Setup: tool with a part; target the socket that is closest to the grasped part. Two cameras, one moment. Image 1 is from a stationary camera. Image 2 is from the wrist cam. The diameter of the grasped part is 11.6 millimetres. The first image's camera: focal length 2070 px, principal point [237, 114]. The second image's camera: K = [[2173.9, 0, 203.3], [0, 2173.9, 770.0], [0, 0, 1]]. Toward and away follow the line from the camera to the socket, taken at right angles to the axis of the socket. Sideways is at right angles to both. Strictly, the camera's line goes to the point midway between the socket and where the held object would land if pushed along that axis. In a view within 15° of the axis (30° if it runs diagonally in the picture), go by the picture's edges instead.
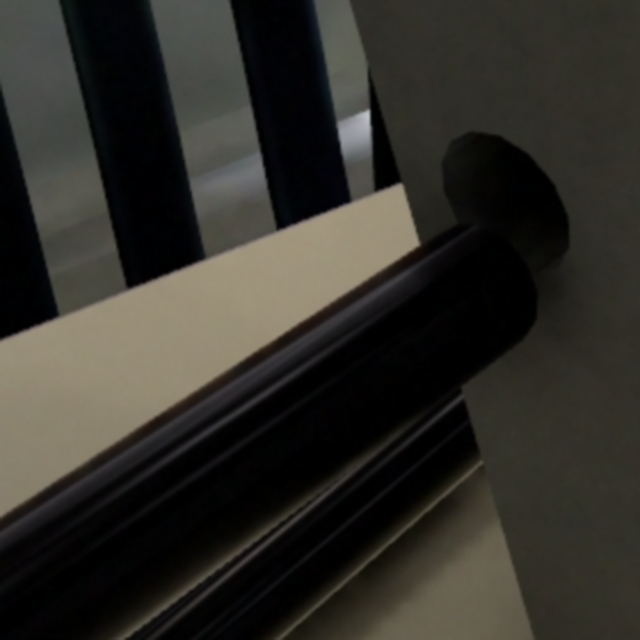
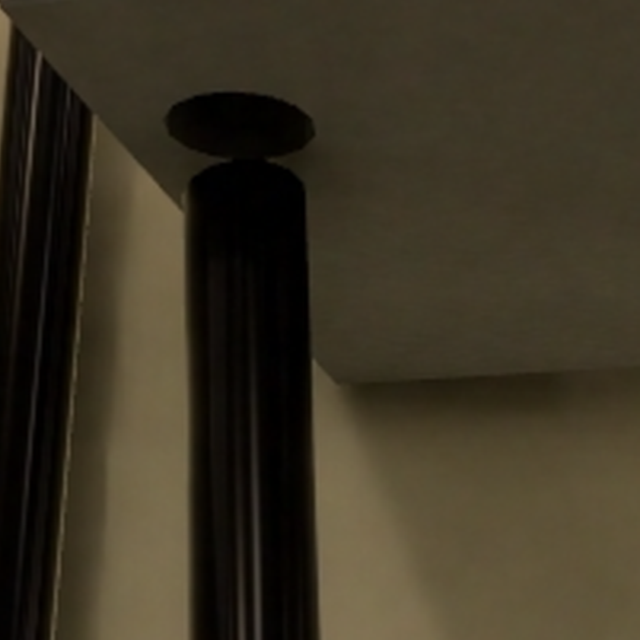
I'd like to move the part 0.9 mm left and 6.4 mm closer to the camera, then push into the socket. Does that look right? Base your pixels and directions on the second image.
Not yet. Tilt the part's back end 4 degrees left and 12 degrees farther from the camera, pivoting on its leading end. Then make that move, and guide it straight in.
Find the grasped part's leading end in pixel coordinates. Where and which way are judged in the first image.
[480, 286]
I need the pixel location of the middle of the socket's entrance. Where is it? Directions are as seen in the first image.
[504, 203]
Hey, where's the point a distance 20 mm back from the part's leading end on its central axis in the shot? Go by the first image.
[340, 384]
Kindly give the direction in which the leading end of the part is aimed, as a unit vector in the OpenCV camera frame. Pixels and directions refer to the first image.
[0.63, -0.33, 0.70]
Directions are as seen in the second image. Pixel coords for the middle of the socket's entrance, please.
[239, 126]
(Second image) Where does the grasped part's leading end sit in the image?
[244, 196]
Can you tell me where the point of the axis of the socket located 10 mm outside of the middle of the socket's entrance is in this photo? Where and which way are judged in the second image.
[232, 231]
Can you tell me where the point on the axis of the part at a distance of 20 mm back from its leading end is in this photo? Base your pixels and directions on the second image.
[249, 383]
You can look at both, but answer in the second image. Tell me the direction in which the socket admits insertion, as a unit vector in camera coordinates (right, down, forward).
[0.06, -0.99, 0.15]
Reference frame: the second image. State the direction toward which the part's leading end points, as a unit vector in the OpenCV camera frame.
[-0.01, -0.94, 0.35]
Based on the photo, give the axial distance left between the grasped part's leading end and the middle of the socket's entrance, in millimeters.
3.8
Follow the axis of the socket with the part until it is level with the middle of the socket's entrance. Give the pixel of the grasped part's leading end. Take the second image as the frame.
[247, 158]
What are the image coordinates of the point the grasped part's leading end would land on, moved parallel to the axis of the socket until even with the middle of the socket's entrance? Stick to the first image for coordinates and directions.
[508, 264]
